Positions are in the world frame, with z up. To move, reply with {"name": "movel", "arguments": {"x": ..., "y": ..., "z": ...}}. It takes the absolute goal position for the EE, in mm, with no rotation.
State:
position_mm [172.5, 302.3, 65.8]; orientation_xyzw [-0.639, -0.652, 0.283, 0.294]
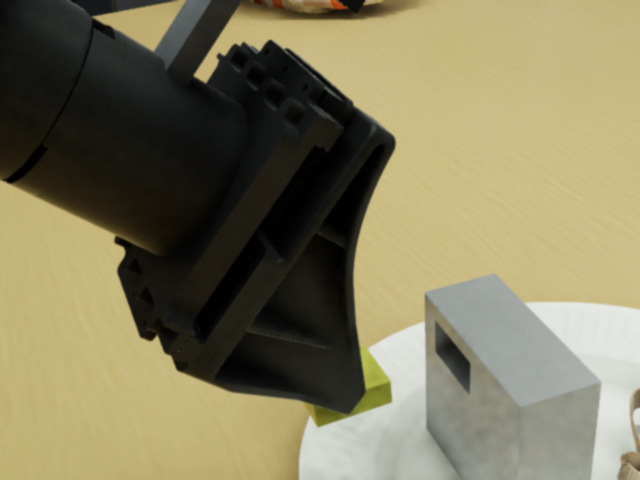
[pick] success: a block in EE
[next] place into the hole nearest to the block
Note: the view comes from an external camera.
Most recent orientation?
[-0.639, -0.652, 0.283, 0.294]
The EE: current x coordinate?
172.5 mm
